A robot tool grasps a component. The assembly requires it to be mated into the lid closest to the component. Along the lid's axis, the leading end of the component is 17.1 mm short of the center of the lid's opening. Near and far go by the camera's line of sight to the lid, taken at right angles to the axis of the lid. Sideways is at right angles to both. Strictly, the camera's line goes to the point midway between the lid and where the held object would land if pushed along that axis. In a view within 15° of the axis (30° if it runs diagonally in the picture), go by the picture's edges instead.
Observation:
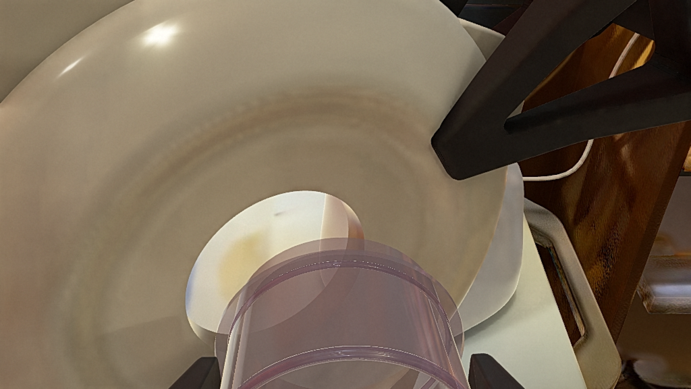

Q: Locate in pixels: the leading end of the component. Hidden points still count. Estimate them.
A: [338, 320]

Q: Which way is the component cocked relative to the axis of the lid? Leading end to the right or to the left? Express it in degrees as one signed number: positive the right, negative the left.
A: 23

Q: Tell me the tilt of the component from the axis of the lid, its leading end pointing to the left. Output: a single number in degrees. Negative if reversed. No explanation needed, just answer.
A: -23

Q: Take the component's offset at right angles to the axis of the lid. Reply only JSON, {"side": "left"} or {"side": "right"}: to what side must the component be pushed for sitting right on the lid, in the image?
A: {"side": "left"}

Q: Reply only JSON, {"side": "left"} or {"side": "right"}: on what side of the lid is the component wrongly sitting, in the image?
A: {"side": "right"}

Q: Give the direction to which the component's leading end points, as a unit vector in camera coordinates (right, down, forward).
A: [-0.06, -0.53, 0.85]

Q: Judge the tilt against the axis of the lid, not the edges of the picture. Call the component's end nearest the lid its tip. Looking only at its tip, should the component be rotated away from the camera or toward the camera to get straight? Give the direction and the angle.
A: Toward the camera, 14°

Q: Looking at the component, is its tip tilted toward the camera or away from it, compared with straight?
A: away

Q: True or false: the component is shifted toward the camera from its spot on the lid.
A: True

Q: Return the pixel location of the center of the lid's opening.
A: [293, 293]
